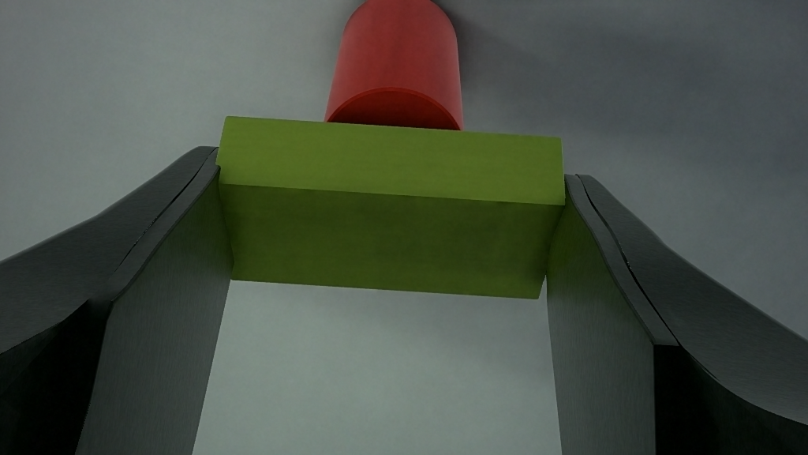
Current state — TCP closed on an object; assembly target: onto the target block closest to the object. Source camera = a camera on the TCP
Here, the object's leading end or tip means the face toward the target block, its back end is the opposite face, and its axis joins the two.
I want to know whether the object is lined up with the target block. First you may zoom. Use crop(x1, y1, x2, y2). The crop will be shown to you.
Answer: crop(160, 0, 610, 450)
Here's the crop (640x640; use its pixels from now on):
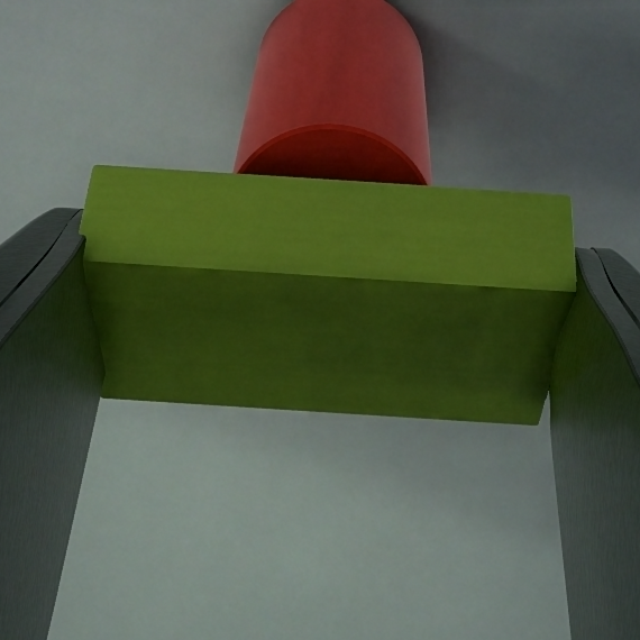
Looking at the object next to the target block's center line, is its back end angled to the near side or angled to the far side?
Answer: Far side
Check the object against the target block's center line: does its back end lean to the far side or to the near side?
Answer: Far side
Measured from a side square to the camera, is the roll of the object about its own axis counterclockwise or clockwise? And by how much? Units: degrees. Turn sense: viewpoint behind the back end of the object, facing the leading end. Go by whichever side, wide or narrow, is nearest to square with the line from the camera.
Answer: Counterclockwise, 1°
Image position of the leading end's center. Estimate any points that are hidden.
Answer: (328, 254)
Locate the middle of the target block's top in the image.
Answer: (329, 223)
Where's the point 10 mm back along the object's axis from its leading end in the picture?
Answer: (323, 326)
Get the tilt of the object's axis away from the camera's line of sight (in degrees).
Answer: 51°
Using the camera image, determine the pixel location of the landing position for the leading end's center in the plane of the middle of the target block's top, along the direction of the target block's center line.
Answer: (330, 225)
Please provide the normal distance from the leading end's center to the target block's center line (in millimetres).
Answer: 0.3 mm
